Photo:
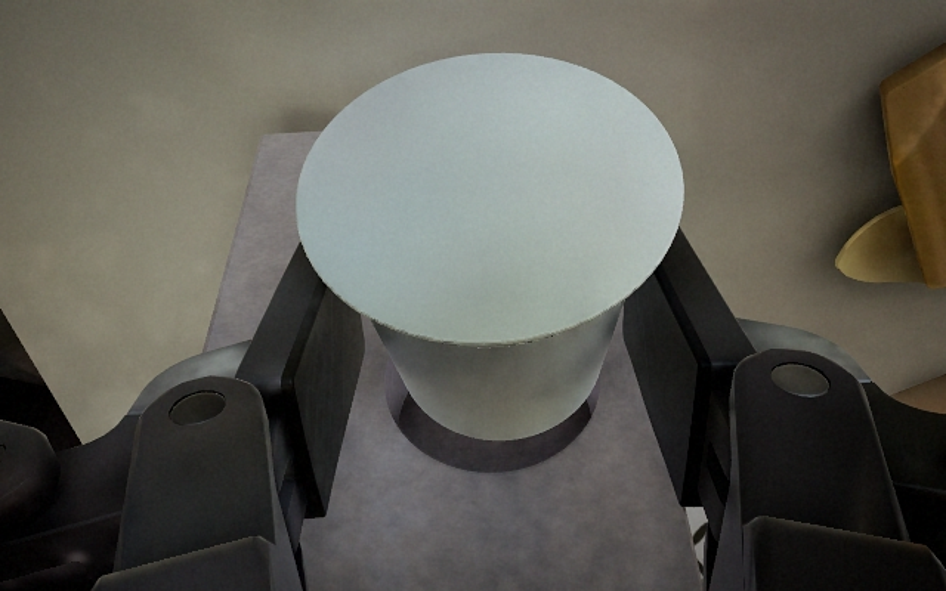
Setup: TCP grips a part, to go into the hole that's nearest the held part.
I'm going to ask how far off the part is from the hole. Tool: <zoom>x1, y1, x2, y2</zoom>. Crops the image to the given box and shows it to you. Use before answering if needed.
<zoom>300, 41, 850, 591</zoom>
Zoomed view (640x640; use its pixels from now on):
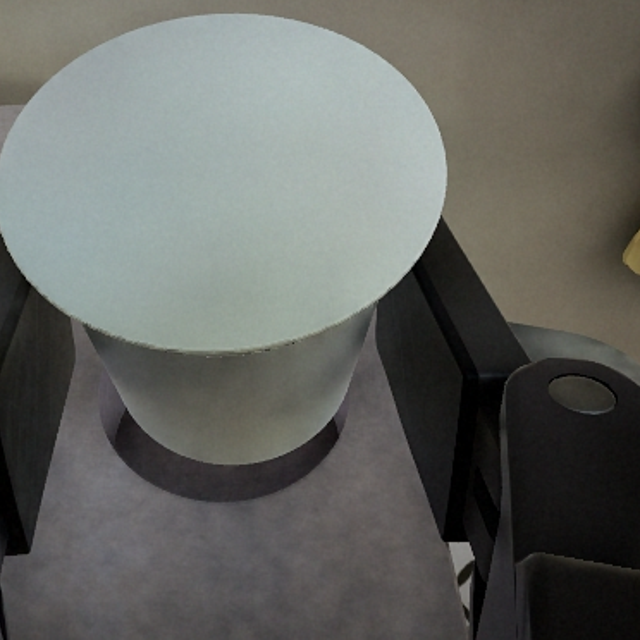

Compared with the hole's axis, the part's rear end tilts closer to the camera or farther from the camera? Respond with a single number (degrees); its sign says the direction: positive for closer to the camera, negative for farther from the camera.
+6

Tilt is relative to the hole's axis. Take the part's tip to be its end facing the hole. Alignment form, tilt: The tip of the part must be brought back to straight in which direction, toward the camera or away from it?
The tip must be brought back 6° toward the camera.

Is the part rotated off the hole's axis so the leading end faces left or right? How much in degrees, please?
1° right
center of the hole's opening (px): (223, 385)
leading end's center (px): (232, 353)
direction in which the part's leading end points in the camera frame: [0.07, 0.56, 0.83]
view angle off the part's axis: 30°
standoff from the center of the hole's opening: 8.7 mm
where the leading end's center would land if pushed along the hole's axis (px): (233, 384)
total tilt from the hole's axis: 6°
